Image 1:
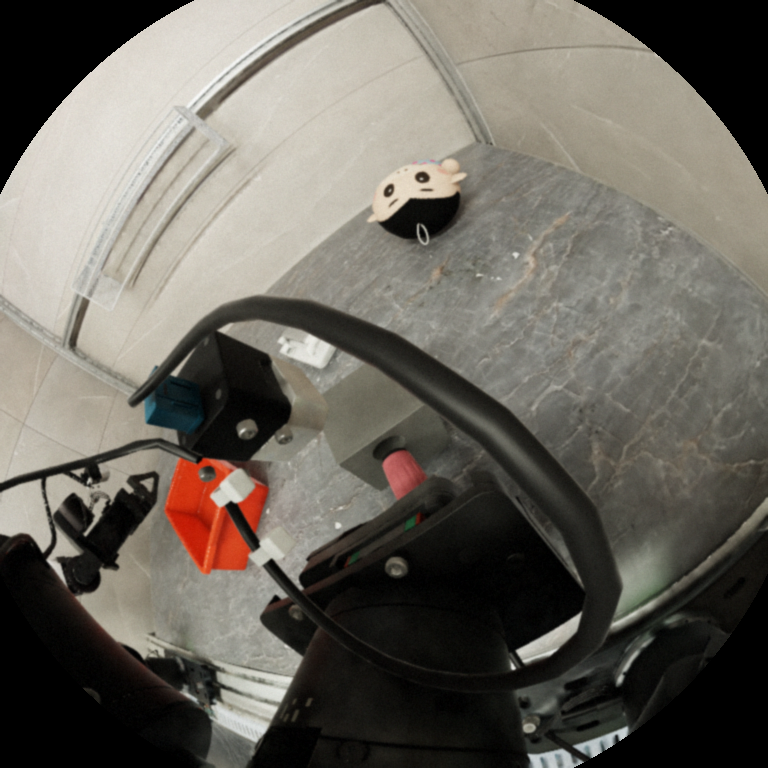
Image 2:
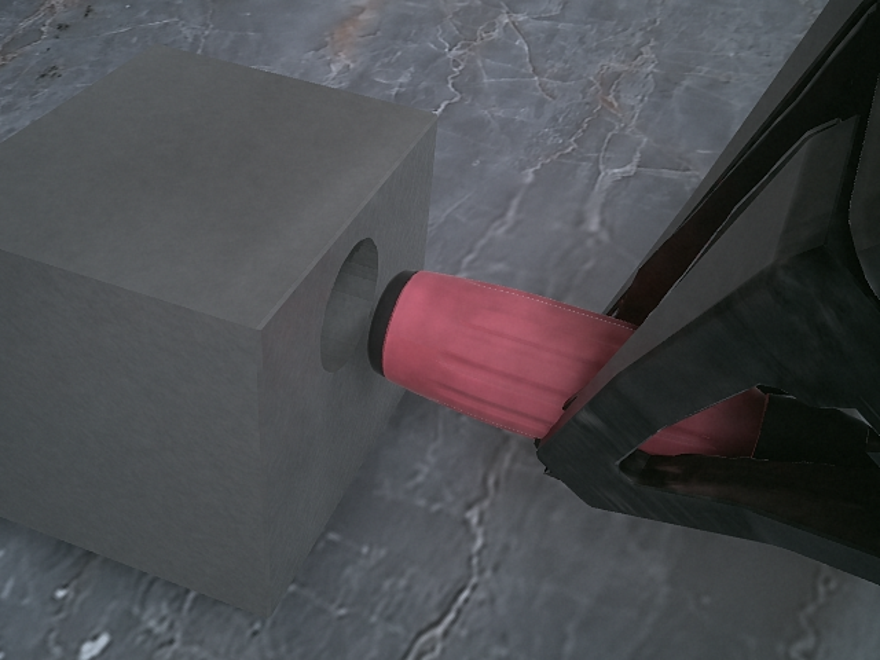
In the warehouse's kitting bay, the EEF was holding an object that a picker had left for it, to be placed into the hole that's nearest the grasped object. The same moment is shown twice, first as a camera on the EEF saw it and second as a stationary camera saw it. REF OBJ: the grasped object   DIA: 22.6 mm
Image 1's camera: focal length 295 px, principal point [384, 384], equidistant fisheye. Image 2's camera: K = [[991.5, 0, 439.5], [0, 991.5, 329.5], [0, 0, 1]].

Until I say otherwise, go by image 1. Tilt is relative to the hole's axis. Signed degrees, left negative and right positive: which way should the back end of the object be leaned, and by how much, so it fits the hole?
+2°
